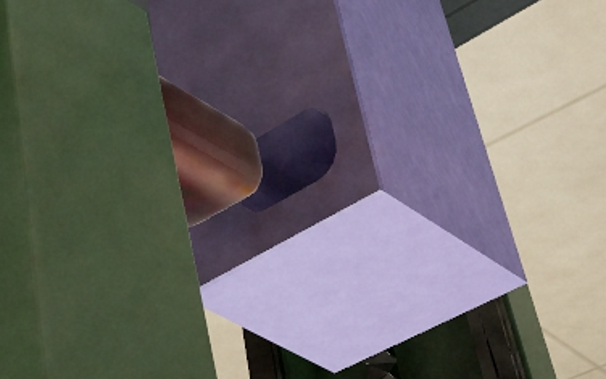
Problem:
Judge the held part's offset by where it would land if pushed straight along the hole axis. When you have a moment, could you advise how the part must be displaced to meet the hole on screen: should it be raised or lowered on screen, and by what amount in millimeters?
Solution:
Raised, 7.1 mm
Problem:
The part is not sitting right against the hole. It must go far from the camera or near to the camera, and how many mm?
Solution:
Far from the camera, by 3.8 mm.
